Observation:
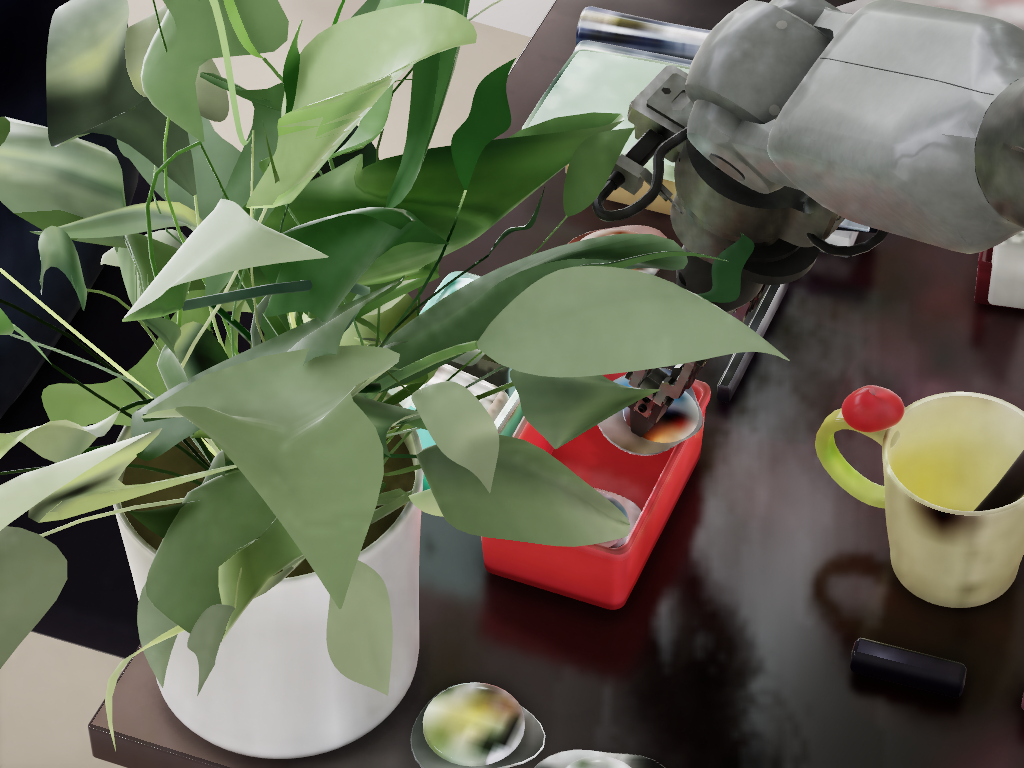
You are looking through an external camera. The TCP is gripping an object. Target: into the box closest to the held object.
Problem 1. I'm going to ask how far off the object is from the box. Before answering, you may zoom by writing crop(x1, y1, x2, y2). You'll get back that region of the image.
crop(330, 138, 960, 768)
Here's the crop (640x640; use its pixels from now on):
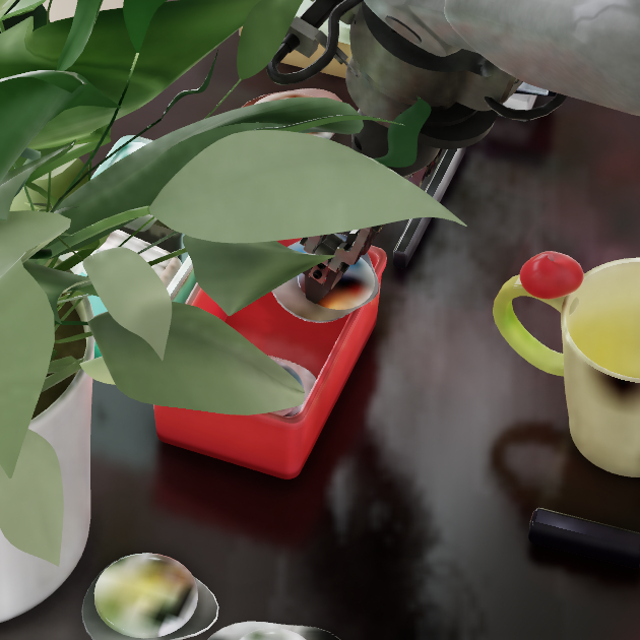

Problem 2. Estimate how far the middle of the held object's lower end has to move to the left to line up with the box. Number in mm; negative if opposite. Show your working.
Bottom at [323, 277], box at [268, 312]
Gap along the axis ≈ 6.9 mm
Pushed straight in, it lands at [323, 285]
Its miss has a component of 54.8 px to the right
Scale that way ≈ 1.73 px/mm
Offset = 54.8 / 1.73 = 31.7 mm
Answer: 31.7

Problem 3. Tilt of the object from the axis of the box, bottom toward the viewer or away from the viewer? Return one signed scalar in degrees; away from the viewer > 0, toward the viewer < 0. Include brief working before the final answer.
If it were straight, the object would be seen about 44° from end-on
It's seen about 40° from end-on
Its tail end leans 44 - 40 = 4° toward the viewer, so its bottom points away from the viewer
Answer: 4

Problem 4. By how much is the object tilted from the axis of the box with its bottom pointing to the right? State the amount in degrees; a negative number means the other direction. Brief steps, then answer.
Bottom at [323, 277]
10 mm back along its center line: [325, 266]
If it were straight, that would be at [324, 265]
The difference has a component of 1.9 px to the right
At about 1.74 px/mm, that's 1.9 / 1.74 = 1.1 mm
Its tail end leans asin(1.1 / 10) = 6° that way, so its bottom points to the left
Answer: -6

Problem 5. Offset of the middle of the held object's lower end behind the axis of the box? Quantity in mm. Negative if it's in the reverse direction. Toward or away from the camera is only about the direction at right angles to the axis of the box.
22.0

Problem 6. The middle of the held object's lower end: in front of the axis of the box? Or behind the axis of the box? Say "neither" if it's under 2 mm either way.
behind

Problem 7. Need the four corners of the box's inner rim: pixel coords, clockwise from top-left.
[242, 211], [383, 251], [295, 419], [149, 375]

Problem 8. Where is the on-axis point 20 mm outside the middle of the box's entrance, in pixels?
[268, 288]

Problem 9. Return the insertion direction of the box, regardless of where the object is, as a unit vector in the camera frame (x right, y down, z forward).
[0.01, 0.70, 0.72]

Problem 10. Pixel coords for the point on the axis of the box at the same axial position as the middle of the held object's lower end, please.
[268, 304]
